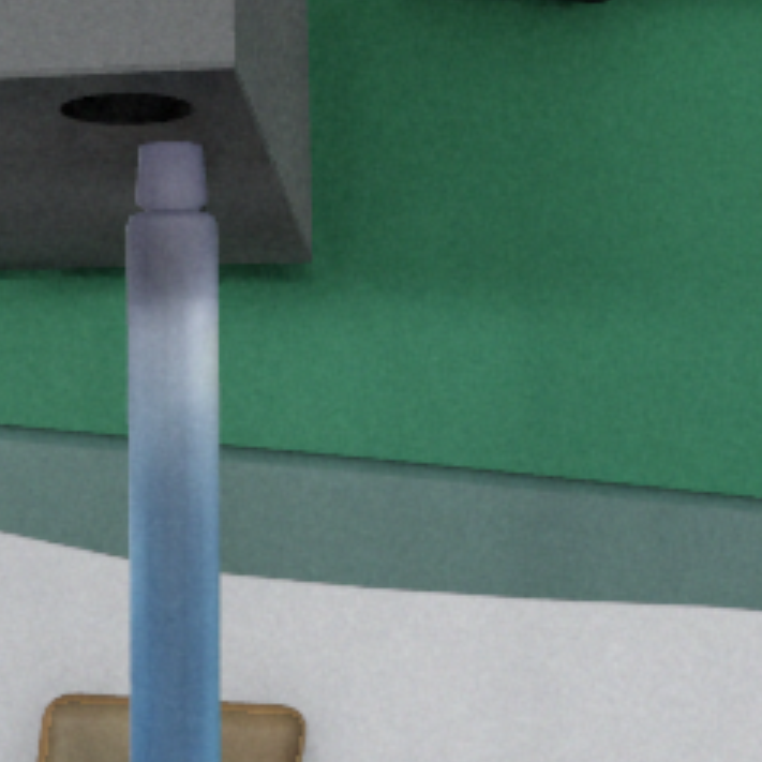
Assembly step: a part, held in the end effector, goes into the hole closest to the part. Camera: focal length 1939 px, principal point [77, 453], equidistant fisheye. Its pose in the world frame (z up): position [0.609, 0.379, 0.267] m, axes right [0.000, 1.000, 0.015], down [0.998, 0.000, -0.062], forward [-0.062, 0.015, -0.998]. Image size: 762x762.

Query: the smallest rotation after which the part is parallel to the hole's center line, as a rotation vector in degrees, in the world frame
[0, -3, 0]

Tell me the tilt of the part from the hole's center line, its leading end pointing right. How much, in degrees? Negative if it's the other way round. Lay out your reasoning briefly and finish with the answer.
Leading end at [171, 146]
30 mm back along its center line: [174, 484]
If it were straight, that would be at [173, 484]
The difference has a component of 1.4 px right
At about 11.39 px/mm, that's 1.4 / 11.39 = 0.1 mm
Its rear end leans asin(0.1 / 30) = 0° that way
Answer: 0

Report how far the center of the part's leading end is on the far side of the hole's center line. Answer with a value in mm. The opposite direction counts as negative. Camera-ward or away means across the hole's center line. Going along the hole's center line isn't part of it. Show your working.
Leading end at [171, 146], hole at [127, 109]
Gap along the axis ≈ 4.3 mm
Pushed straight in, it lands at [170, 100]
Its miss has a component of 9.3 px toward the camera
Scale that way ≈ 2.64 px/mm
Offset = 9.3 / 2.64 = 3.5 mm
Answer: -3.5

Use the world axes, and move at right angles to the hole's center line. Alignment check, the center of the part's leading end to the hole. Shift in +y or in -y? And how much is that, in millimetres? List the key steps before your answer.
Move right ≈ -3.9 mm, along [0.00, 1.00, 0.05]
Move away from the camera ≈ 3.5 mm, along [0.00, 0.05, -1.00]
y: -3.9 × 1.0 + 3.5 × 0.05 = -3.7 mm
Answer: -y, 3.7 mm

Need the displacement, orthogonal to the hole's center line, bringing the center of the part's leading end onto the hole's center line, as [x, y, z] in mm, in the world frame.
[0.0, -3.7, -3.7]

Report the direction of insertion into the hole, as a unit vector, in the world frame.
[-1.00, 0.00, 0.00]

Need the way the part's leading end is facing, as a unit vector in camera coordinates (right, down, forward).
[-0.01, -1.00, 0.00]

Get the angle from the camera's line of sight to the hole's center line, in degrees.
76 deg

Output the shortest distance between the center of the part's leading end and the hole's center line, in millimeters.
5.3 mm
